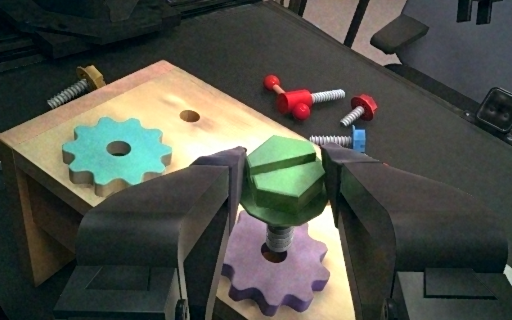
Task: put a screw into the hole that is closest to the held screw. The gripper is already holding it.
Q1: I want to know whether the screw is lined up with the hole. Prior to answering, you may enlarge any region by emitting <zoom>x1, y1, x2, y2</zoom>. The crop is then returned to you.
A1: <zoom>220, 160, 350, 290</zoom>
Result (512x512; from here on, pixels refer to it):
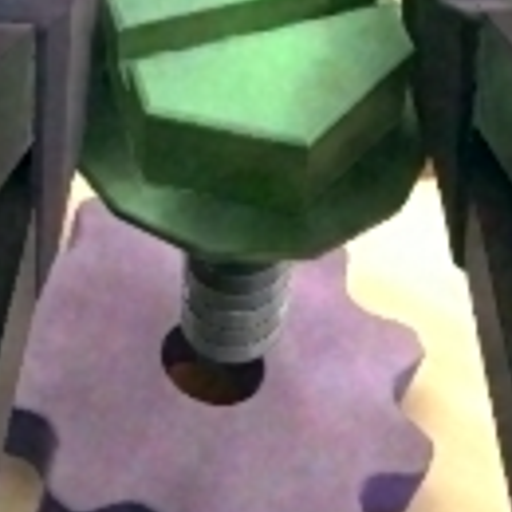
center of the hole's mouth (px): x=213, y=360
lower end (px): x=228, y=322
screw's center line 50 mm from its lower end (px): x=246, y=68
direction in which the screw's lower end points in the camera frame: [0.01, 0.60, 0.80]
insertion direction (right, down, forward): [-0.21, 0.74, 0.64]
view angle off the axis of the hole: 39.8°
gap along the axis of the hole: 4.0 mm
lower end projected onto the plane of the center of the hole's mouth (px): x=219, y=344
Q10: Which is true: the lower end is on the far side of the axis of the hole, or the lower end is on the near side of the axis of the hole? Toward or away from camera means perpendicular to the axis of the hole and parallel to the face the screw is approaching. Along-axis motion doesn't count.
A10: far side
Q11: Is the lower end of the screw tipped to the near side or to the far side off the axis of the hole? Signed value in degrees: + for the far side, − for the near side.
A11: 15.2
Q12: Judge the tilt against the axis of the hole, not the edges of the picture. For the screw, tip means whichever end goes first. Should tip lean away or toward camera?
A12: toward
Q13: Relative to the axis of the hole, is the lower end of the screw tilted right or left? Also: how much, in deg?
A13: right, 7.8°
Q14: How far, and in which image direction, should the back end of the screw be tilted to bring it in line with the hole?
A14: 7.8° to the right
